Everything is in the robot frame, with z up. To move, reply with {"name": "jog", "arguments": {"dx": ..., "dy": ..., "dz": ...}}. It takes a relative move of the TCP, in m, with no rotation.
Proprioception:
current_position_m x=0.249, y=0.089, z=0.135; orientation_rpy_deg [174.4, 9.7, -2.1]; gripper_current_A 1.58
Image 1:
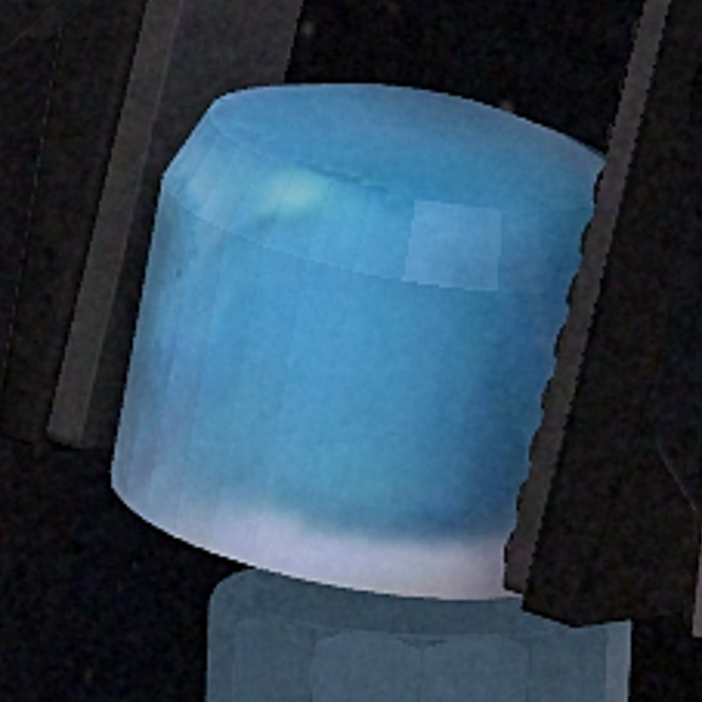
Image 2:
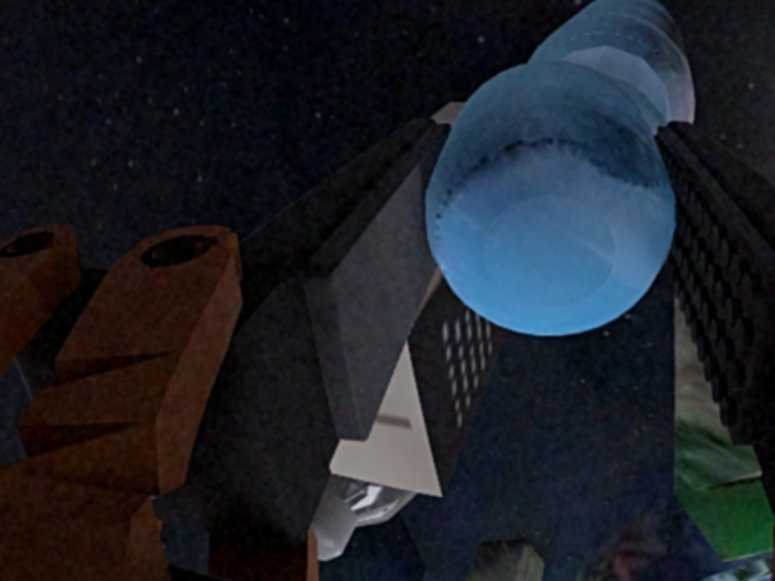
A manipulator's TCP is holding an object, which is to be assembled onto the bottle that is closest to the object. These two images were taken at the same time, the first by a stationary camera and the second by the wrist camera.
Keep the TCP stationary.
{"name": "jog", "arguments": {"dx": 0.000, "dy": 0.000, "dz": 0.000}}
